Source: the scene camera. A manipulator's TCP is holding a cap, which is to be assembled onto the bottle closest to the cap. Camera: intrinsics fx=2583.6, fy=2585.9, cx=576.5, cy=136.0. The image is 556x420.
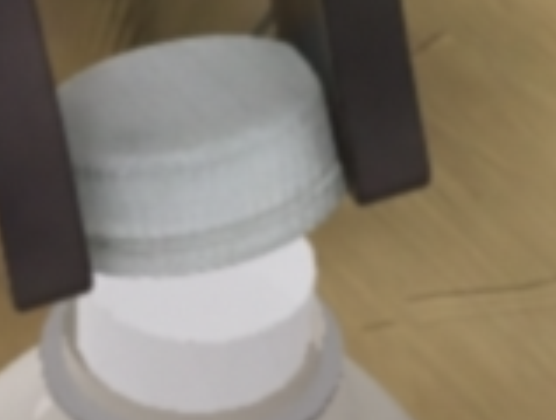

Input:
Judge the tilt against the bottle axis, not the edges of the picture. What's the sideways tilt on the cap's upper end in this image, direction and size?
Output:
Left, 14°

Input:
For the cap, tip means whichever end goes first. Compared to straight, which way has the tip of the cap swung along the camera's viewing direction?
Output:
Toward the camera
